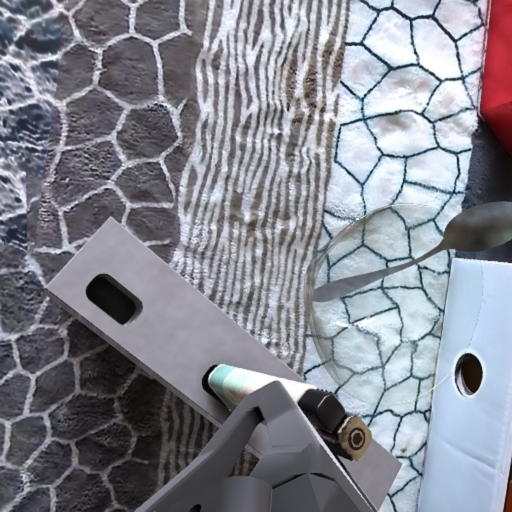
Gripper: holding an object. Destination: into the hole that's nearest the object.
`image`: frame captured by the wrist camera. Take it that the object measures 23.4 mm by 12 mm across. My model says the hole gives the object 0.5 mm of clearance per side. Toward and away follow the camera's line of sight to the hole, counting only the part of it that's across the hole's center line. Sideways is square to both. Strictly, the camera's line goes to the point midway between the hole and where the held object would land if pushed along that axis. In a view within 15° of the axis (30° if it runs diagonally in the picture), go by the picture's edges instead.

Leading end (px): (229,388)
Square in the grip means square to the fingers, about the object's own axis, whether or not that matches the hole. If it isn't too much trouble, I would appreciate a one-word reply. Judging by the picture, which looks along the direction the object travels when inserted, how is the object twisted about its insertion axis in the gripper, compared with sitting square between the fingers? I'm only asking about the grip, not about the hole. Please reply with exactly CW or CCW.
CCW
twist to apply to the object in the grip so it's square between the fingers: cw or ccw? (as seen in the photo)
cw
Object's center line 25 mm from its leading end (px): (256,397)
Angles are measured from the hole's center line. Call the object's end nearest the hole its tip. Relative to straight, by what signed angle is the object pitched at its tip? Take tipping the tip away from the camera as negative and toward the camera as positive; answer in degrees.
+5°
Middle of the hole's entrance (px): (226,388)
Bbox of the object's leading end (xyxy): [207, 364, 249, 412]
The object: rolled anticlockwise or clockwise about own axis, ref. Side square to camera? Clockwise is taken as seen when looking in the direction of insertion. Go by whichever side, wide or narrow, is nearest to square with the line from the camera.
Clockwise
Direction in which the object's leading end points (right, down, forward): [-0.49, 0.09, 0.87]
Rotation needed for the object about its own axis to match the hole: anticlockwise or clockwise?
Anticlockwise
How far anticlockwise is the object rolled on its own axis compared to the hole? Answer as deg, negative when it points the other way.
-9
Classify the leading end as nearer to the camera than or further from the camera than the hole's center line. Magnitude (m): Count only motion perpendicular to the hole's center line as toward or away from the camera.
0.0004 m further
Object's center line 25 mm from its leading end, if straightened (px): (251,396)
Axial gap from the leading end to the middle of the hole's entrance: 0.0018 m
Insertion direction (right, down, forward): [-0.41, 0.12, 0.90]
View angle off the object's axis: 28 deg
